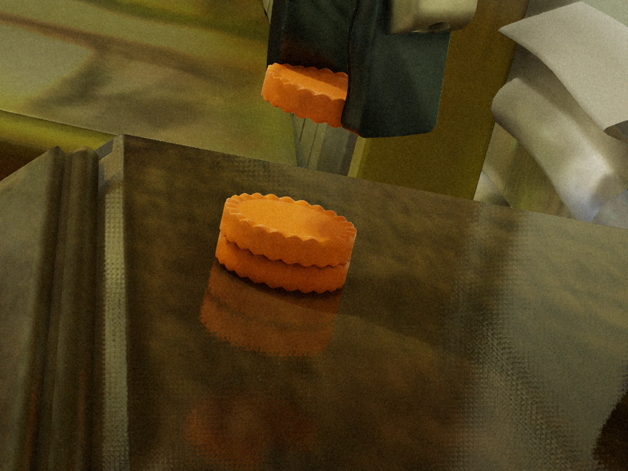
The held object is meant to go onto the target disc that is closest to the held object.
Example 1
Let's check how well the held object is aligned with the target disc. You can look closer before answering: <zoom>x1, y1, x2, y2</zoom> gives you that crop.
<zoom>180, 20, 480, 320</zoom>
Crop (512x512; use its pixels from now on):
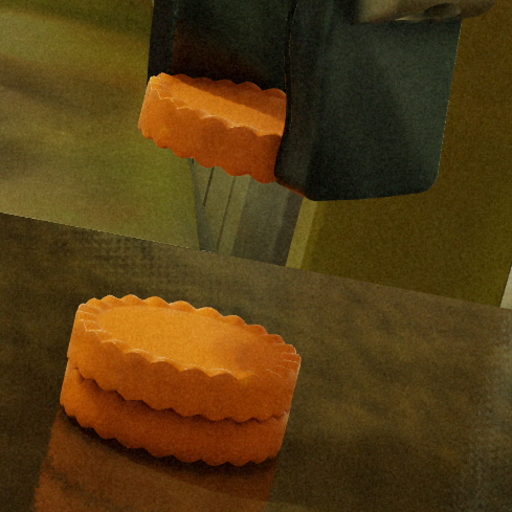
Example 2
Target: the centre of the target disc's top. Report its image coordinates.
(189, 333)
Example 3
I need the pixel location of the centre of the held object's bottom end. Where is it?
(249, 154)
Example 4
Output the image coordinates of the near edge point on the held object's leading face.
(244, 179)
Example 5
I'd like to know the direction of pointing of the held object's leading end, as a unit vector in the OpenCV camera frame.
[-0.24, 0.93, 0.28]
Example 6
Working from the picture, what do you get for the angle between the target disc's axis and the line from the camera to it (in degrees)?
74°
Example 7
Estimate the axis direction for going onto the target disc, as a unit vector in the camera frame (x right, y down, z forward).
[-0.22, 0.93, 0.28]
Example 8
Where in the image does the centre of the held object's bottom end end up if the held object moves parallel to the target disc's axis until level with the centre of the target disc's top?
(209, 326)
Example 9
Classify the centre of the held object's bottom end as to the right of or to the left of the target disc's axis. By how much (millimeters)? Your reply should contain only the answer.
Right, 2.4 mm
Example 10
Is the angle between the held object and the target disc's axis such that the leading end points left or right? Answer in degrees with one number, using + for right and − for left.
-1
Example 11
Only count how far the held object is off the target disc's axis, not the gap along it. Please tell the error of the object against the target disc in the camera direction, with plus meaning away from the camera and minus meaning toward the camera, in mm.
+5.9 mm
